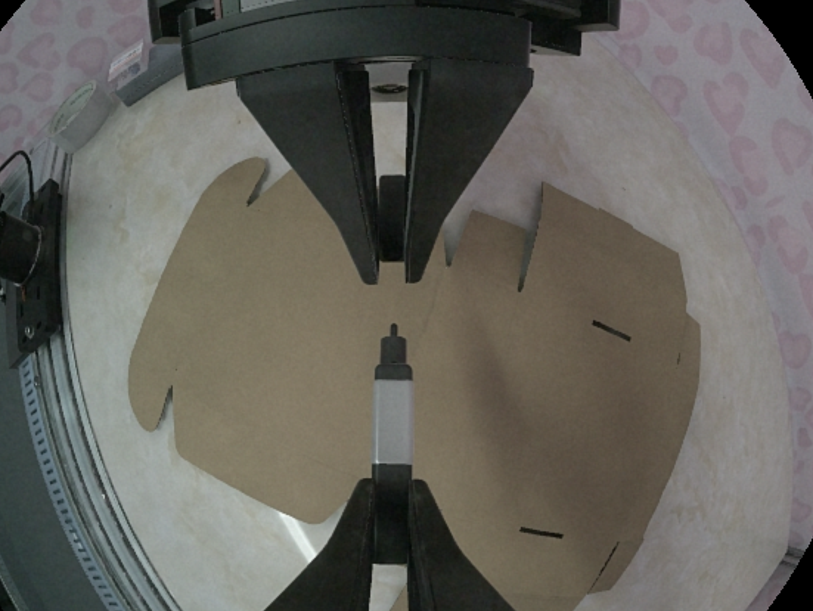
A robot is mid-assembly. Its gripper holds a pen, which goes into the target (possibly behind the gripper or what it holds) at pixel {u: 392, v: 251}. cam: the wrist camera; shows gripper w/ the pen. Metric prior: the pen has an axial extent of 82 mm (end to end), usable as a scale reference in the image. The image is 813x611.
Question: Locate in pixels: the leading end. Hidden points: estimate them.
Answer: (394, 323)

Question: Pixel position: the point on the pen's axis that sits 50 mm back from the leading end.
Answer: (391, 465)

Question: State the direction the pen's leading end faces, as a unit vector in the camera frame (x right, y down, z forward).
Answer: [0.02, -0.90, 0.44]

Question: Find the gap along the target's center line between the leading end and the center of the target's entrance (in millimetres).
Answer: 27.6 mm

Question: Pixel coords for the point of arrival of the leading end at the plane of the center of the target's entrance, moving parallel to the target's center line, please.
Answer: (394, 262)

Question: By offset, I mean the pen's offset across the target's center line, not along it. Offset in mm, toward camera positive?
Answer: -6.9 mm

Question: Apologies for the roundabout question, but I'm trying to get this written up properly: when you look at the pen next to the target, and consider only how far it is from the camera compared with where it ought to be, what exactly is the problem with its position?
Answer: It's too far from the camera

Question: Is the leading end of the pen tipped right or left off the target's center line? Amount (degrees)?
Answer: 0 degrees
